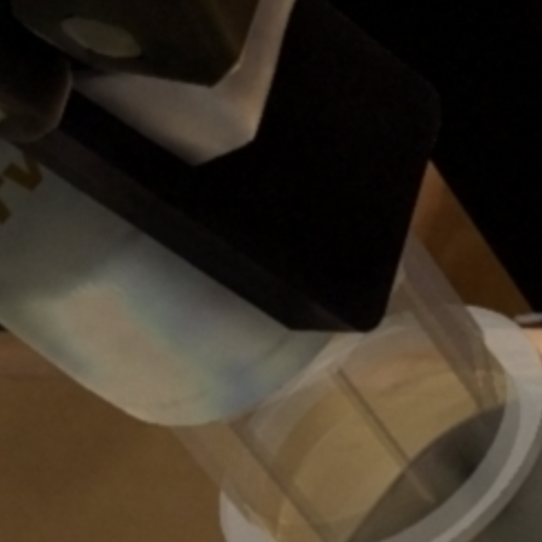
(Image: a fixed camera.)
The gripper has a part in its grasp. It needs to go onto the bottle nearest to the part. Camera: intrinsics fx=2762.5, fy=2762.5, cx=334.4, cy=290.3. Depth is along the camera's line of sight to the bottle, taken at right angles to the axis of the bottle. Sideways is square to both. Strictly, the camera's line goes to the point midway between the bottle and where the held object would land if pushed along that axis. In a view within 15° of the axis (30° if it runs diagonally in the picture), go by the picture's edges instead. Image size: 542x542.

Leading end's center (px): (231, 251)
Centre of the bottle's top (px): (269, 298)
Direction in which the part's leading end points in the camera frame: [0.58, 0.42, 0.70]
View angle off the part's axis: 48°
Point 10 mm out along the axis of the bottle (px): (210, 220)
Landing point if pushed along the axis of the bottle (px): (268, 300)

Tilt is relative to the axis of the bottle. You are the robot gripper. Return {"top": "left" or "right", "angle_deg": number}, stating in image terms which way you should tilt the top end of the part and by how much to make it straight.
{"top": "right", "angle_deg": 13}

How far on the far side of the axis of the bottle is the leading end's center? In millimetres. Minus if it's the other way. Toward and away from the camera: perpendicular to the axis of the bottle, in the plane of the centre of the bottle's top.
-0.2

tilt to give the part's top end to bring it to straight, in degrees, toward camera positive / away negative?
-8°

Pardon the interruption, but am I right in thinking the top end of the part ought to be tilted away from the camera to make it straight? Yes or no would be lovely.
Yes
